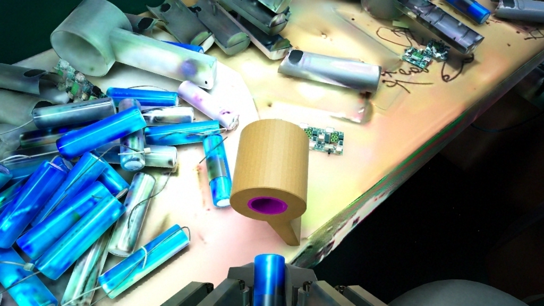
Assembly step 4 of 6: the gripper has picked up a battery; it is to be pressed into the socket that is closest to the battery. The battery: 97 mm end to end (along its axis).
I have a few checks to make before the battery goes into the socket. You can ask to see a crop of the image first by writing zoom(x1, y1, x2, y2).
zoom(200, 136, 370, 306)
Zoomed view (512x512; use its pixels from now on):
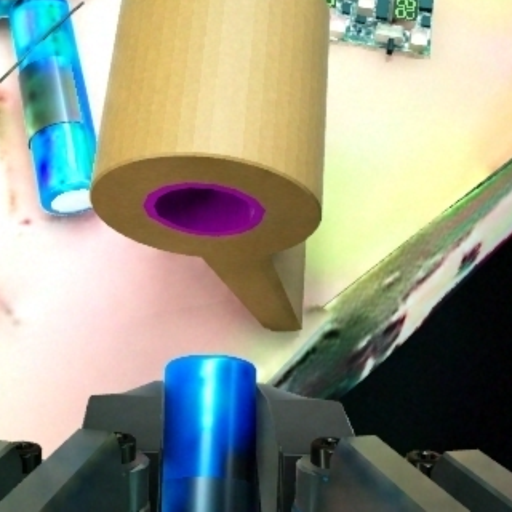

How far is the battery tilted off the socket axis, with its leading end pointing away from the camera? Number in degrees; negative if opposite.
-4

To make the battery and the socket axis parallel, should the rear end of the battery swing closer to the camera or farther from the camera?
closer

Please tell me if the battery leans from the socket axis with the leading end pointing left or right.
left

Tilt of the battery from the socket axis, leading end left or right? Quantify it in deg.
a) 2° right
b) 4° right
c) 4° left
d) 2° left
c

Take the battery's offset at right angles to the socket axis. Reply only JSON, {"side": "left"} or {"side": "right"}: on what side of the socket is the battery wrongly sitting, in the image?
{"side": "right"}

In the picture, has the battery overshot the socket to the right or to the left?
It has overshot to the right.

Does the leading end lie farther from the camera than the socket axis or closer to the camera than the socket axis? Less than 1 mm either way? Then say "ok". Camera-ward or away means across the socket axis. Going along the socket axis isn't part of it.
ok

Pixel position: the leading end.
(210, 365)

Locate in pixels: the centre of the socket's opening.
(204, 211)

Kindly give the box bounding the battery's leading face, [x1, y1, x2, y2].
[164, 352, 256, 376]

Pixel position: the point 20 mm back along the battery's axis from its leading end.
(207, 473)

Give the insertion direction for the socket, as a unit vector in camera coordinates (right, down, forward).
[0.09, -0.83, 0.55]

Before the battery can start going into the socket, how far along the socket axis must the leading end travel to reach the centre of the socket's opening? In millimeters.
32.3 mm

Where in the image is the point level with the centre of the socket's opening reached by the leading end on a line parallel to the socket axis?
(224, 213)
